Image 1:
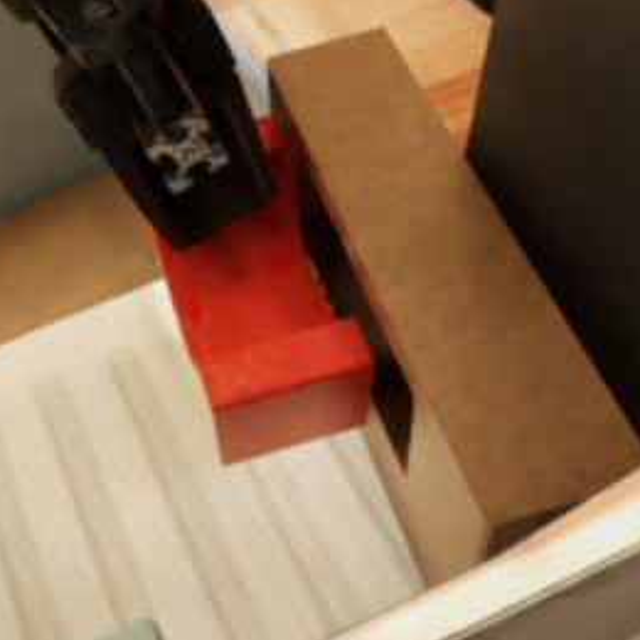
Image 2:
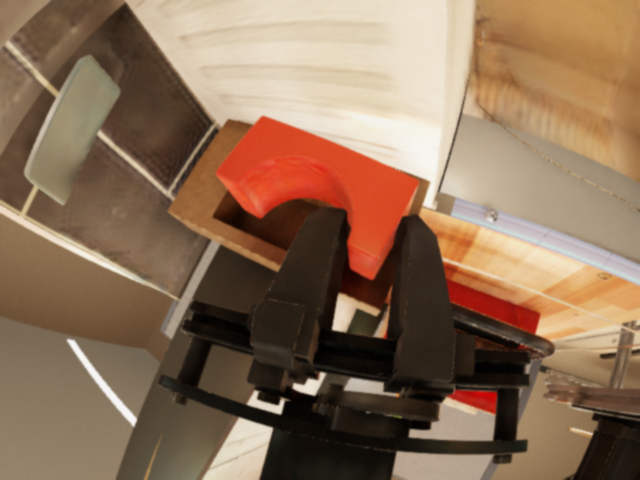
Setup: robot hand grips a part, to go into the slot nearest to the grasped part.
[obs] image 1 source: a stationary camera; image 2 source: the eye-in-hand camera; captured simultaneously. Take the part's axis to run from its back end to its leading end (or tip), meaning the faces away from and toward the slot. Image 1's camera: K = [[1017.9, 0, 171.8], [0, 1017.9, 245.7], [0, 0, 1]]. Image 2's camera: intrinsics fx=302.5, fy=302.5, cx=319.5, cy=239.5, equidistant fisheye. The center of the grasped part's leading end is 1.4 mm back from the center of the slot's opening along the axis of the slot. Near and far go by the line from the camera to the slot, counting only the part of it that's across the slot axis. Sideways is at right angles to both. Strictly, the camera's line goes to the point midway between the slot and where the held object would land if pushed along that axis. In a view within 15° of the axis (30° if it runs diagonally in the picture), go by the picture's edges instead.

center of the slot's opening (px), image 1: (348, 303)
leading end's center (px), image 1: (317, 265)
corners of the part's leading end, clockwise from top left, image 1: (269, 111), (376, 362), (367, 427), (273, 192)
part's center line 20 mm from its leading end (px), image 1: (223, 292)
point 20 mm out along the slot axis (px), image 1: (247, 331)
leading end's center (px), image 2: (321, 213)
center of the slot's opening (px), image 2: (286, 212)
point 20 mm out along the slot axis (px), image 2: (274, 189)
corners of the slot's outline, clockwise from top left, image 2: (244, 163), (370, 209), (340, 274), (211, 217)
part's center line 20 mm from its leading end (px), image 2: (314, 189)
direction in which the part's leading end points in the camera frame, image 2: [0.12, 0.33, 0.94]
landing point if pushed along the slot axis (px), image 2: (322, 214)
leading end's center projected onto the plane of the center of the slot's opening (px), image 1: (324, 263)
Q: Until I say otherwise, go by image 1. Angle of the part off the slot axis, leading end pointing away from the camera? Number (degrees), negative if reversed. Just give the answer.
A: 0
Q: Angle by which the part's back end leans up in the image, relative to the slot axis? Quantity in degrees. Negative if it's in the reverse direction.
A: 0
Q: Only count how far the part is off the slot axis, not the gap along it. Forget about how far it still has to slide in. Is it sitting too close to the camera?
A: No
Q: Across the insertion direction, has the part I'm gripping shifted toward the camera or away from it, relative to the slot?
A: It has shifted away from the camera.
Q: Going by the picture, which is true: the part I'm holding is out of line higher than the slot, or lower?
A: higher
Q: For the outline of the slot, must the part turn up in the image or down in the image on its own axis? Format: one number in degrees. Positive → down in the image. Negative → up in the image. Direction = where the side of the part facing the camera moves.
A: -6
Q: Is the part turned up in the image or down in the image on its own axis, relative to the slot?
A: down
